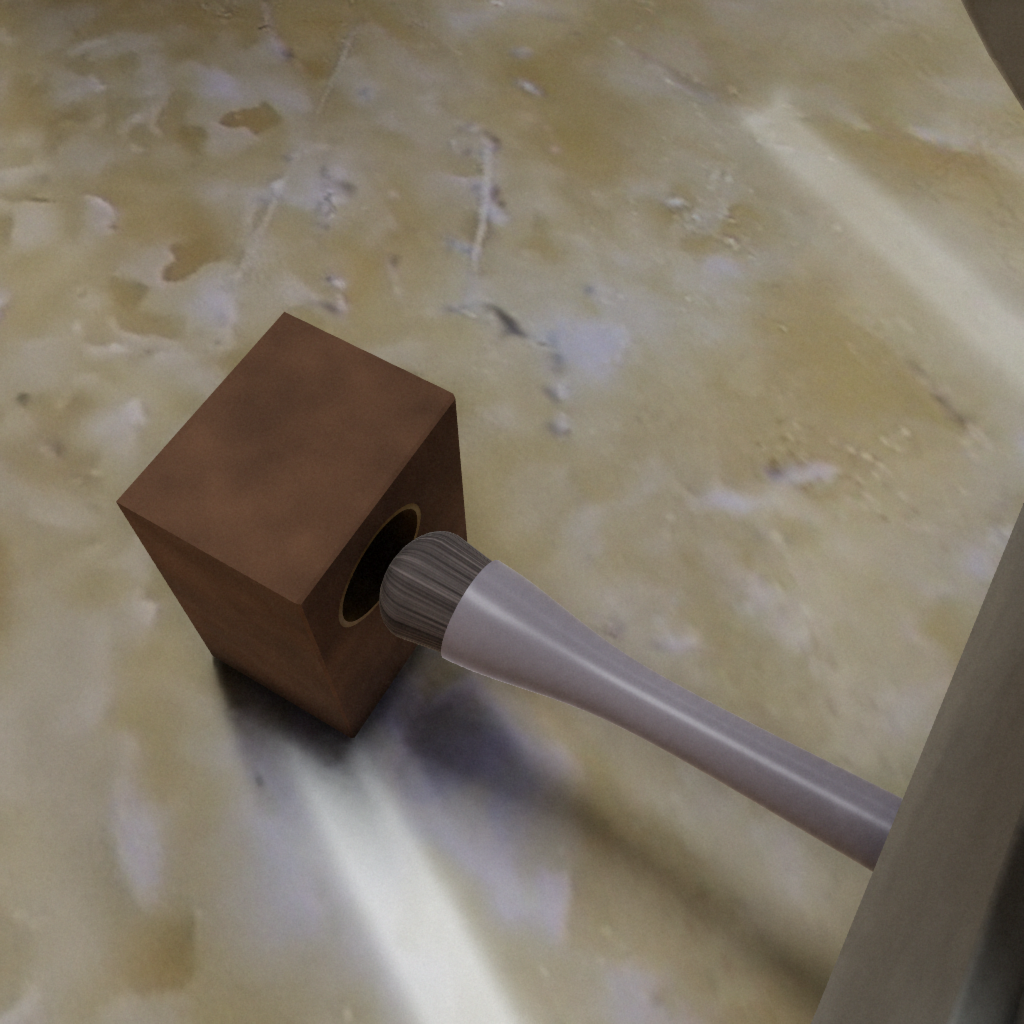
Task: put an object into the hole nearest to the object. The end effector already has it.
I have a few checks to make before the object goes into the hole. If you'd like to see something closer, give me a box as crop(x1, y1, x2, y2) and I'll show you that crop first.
crop(210, 370, 790, 950)
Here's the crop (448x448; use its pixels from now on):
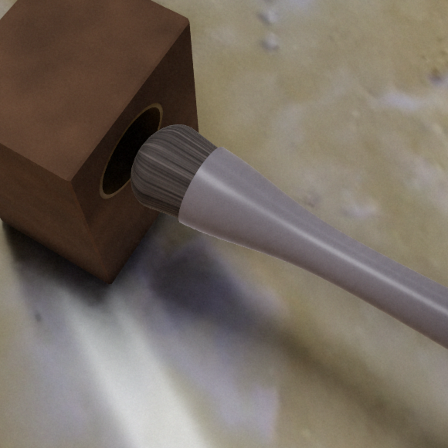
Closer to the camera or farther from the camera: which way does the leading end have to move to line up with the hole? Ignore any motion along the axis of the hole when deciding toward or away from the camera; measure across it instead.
Farther
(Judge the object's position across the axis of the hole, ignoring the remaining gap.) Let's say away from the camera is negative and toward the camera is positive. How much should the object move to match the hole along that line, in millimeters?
-2 mm
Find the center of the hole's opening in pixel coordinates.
(132, 150)
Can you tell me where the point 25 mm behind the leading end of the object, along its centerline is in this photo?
(258, 215)
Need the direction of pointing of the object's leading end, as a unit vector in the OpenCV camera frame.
[-0.86, -0.44, 0.27]
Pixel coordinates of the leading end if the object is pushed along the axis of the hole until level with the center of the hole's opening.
(131, 146)
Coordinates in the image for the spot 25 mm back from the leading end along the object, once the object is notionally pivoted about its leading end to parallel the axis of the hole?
(259, 215)
